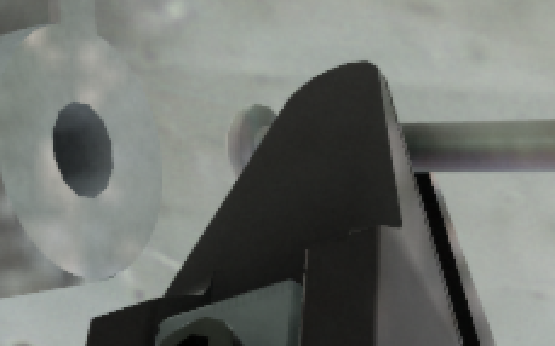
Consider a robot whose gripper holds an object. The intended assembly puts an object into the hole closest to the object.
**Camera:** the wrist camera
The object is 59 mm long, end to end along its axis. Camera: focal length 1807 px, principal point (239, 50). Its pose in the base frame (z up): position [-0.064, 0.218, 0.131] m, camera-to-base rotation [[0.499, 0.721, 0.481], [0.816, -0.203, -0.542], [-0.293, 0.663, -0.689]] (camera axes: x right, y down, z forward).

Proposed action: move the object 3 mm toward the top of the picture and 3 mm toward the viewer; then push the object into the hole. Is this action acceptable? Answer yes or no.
No. Swing the object's rear end 7.8° toward the top of the picture and 10.2° away from the viewer, pivoting on its leading end. Then make that move, and guide it straight in.
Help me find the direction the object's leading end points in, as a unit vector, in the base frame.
[0.00, -0.97, -0.22]
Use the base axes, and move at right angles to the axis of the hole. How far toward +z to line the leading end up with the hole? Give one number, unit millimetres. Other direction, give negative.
1
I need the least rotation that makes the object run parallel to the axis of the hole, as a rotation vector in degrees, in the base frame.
[-13, 0, 0]
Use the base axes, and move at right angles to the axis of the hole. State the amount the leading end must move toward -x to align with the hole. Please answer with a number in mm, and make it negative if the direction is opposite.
4
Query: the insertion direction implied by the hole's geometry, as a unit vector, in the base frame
[0.00, -1.00, 0.00]
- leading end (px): (240, 146)
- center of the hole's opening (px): (83, 149)
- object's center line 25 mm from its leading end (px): (491, 141)
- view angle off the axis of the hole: 51.7°
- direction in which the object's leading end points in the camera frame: [-0.73, 0.05, 0.68]
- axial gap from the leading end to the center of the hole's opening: 14 mm
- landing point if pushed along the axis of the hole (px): (109, 174)
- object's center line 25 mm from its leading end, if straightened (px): (513, 87)
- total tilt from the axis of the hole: 12.9°
